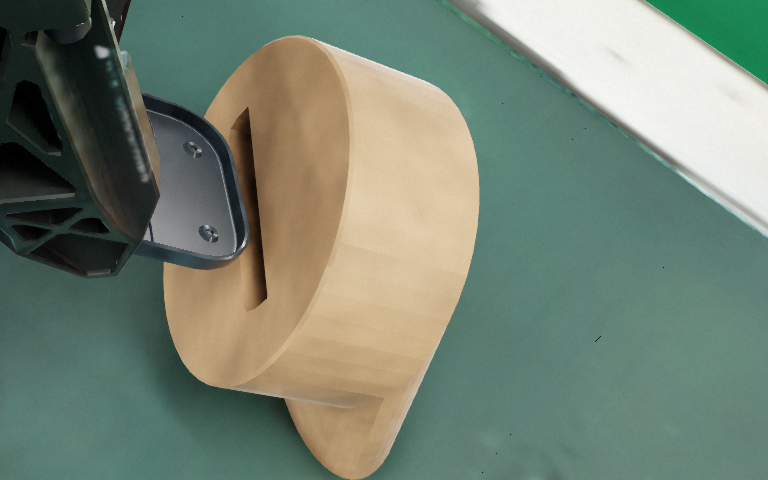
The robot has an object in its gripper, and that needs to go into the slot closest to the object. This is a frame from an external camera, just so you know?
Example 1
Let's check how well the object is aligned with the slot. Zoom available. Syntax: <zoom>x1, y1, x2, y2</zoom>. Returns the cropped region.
<zoom>80, 30, 450, 400</zoom>
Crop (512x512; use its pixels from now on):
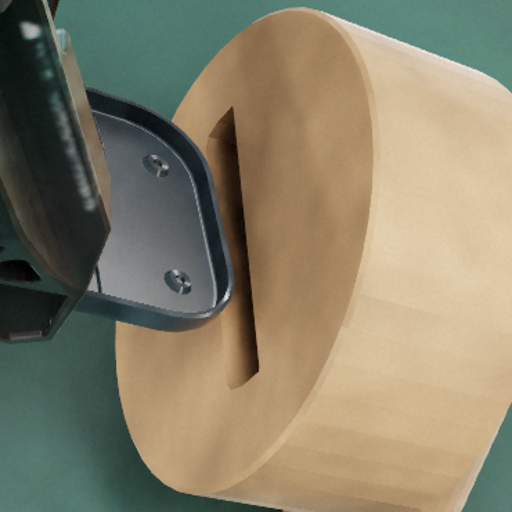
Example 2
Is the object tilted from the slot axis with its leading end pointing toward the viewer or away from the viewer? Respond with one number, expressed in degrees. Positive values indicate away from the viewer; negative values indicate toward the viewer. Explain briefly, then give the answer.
Leading end at [215, 231]
10 mm back along its center line: [151, 213]
If it were straight, that would be at [151, 214]
The difference has a component of 0.2 px away from the viewer
At about 3.16 px/mm, that's 0.2 / 3.16 = 0.1 mm
Its tail end leans asin(0.1 / 10) = 1° that way, so its leading end points toward the viewer
=> -1
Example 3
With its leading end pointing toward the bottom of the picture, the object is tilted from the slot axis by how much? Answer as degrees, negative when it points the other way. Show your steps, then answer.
Leading end at [215, 231]
10 mm back along its center line: [151, 213]
If it were straight, that would be at [151, 214]
The difference has a component of 0.6 px toward the top of the picture
At about 7.44 px/mm, that's 0.6 / 7.44 = 0.1 mm
Its tail end leans asin(0.1 / 10) = 1° that way, so its leading end points toward the bottom of the picture
=> 1
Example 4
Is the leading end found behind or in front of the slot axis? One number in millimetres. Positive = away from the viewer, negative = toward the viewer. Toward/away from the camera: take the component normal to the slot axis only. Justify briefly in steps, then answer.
Leading end at [215, 231], slot at [230, 246]
Gap along the axis ≈ 3.3 mm
Pushed straight in, it lands at [236, 237]
Its miss has a component of 3.2 px toward the viewer
Scale that way ≈ 3.36 px/mm
Offset = 3.2 / 3.36 = 1.0 mm
=> -1.0
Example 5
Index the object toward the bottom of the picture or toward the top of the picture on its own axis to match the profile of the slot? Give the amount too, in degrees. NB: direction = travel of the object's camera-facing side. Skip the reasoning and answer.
10 degrees down
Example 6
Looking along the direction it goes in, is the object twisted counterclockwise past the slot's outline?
Yes.
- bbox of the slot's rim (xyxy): [206, 114, 258, 386]
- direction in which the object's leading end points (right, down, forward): [0.80, 0.23, 0.56]
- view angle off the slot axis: 62 degrees
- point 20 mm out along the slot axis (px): [100, 210]
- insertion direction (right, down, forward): [0.80, 0.22, 0.57]
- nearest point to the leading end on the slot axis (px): [210, 240]
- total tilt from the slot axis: 1 degree
